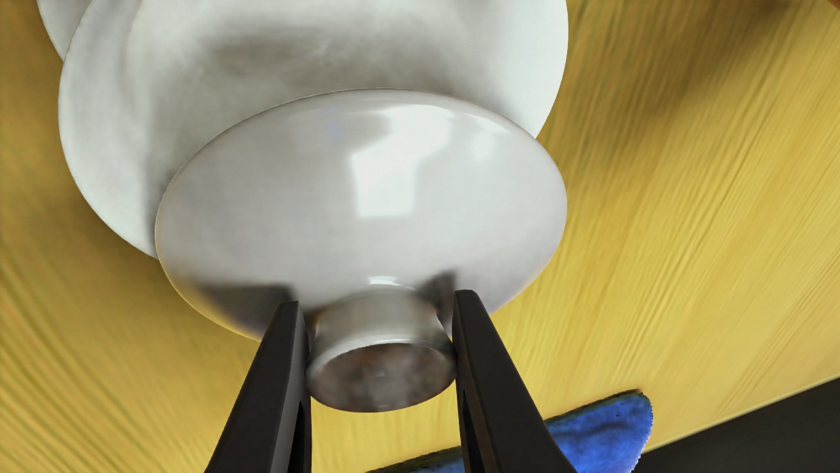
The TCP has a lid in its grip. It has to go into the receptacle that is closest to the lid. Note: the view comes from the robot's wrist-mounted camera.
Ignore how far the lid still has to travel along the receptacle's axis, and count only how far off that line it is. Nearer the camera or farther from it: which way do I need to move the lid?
Nearer the camera.
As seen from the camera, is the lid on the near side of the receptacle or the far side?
far
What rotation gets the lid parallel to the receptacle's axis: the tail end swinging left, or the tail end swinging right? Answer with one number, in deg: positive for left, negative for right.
-13
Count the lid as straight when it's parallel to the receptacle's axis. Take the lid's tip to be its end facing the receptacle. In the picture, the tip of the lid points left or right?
right
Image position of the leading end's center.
(367, 241)
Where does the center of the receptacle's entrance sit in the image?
(338, 121)
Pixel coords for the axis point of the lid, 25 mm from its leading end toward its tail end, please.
(381, 359)
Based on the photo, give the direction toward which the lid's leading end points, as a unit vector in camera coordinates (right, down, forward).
[-0.13, -0.78, 0.61]
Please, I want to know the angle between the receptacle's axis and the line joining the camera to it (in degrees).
43°
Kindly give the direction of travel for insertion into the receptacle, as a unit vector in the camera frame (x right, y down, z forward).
[-0.35, -0.73, 0.58]
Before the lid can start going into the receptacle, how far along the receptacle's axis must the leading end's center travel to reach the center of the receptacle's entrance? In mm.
11.4 mm
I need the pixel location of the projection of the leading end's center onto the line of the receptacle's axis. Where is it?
(358, 166)
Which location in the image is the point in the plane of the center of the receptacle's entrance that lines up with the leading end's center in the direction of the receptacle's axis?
(349, 198)
